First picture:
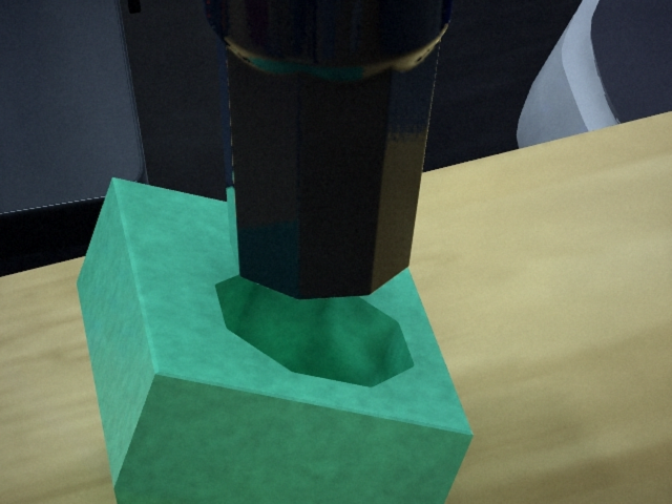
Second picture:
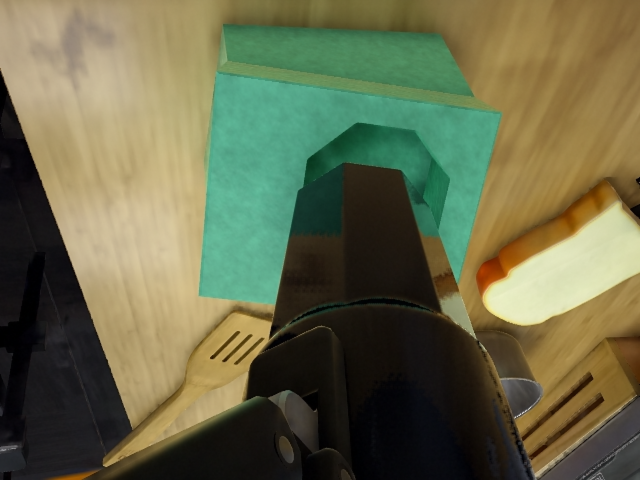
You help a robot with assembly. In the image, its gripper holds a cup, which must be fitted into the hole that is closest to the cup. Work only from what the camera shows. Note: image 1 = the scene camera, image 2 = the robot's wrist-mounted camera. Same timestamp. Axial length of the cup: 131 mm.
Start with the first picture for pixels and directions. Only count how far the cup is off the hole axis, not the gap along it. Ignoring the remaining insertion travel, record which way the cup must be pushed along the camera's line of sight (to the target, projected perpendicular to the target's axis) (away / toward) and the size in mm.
Toward, 5.7 mm
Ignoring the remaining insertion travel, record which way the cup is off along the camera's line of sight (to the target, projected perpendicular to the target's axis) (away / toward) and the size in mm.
Away, 5.7 mm
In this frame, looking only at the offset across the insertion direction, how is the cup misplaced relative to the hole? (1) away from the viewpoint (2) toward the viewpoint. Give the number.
1
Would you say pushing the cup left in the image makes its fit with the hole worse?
Yes
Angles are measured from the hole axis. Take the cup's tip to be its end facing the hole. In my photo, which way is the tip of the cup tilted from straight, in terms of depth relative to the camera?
Away from the camera
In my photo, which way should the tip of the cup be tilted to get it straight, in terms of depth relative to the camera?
Toward the camera
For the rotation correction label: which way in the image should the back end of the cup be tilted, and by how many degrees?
Right, 16.3°
